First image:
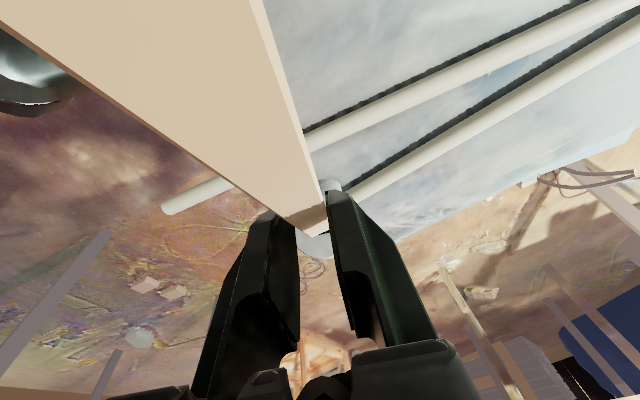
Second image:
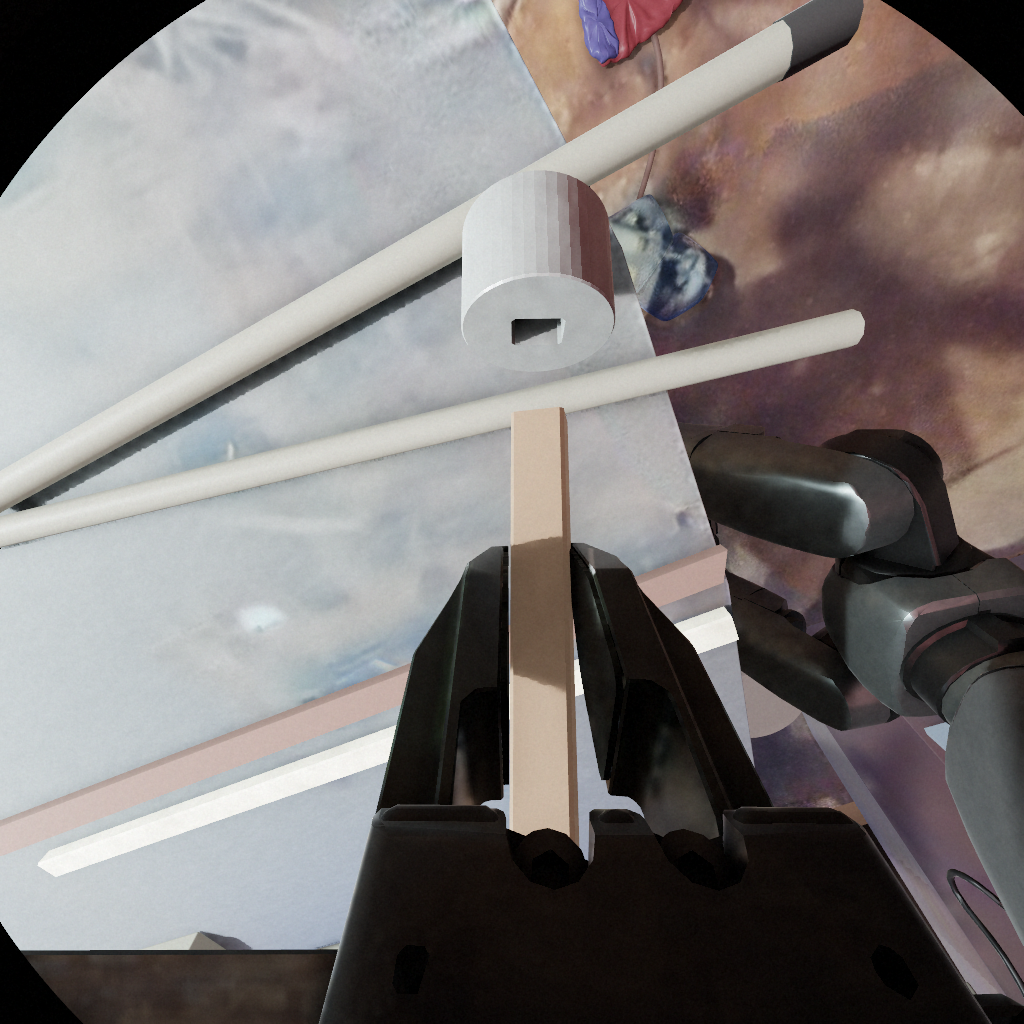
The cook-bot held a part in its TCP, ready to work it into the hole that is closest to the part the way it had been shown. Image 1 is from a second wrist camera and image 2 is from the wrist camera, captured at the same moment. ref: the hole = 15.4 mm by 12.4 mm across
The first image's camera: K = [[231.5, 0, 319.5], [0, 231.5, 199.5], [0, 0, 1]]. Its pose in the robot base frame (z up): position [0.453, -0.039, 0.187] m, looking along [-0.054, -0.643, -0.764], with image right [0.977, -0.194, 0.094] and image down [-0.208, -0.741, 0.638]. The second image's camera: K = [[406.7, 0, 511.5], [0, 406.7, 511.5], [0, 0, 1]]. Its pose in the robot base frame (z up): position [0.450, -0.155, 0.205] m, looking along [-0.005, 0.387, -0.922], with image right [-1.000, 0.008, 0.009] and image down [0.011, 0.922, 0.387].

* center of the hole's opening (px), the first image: [320, 225]
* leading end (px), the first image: [317, 224]
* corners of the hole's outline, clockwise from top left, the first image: [308, 219], [329, 214], [333, 231], [311, 236]
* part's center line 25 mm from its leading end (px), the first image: [312, 217]
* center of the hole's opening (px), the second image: [537, 332]
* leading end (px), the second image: [539, 418]
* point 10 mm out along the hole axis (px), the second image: [538, 363]
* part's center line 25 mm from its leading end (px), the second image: [541, 507]
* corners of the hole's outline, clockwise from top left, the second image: [511, 319], [566, 318], [561, 344], [511, 345]
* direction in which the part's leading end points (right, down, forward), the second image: [0.00, -0.98, 0.21]
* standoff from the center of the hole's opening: 28.8 mm
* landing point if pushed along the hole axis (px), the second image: [537, 323]
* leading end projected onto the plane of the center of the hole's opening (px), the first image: [322, 231]
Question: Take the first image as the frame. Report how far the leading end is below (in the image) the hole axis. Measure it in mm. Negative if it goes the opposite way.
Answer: 3.9
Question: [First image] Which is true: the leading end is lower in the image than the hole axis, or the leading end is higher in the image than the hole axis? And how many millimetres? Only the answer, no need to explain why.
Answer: 3.9 mm lower
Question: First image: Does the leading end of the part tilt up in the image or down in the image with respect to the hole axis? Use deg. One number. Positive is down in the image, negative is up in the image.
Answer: -1
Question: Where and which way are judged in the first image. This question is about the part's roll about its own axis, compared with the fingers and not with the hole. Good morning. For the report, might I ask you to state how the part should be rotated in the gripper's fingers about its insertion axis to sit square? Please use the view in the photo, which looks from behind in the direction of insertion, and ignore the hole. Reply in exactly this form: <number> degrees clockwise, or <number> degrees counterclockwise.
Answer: 14 degrees clockwise
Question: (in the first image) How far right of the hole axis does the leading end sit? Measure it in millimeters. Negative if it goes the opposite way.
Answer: 1.0
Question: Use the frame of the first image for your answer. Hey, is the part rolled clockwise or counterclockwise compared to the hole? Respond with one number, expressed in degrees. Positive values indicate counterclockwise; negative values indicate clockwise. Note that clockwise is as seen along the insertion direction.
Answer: 13
